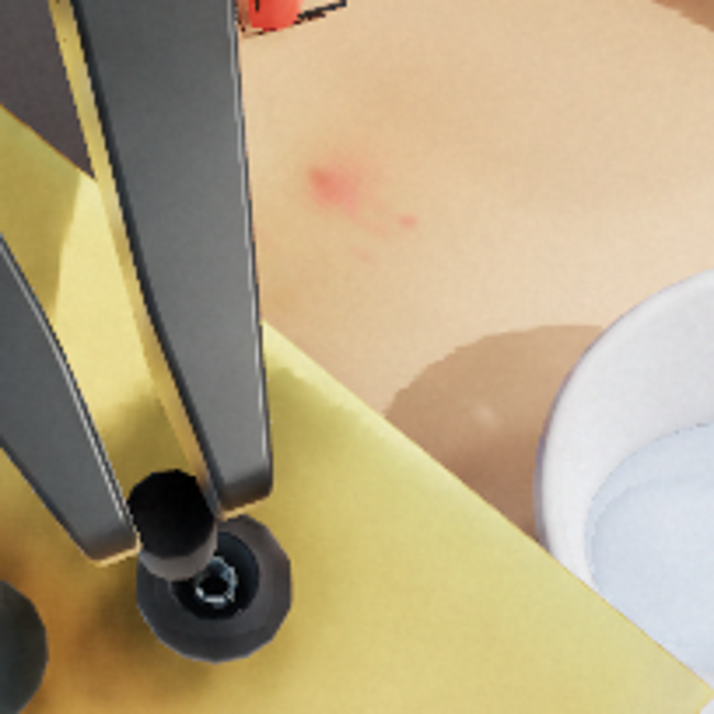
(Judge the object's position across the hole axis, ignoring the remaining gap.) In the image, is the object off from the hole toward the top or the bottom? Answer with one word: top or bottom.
top
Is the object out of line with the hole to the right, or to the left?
left
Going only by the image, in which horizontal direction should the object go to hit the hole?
Rightward
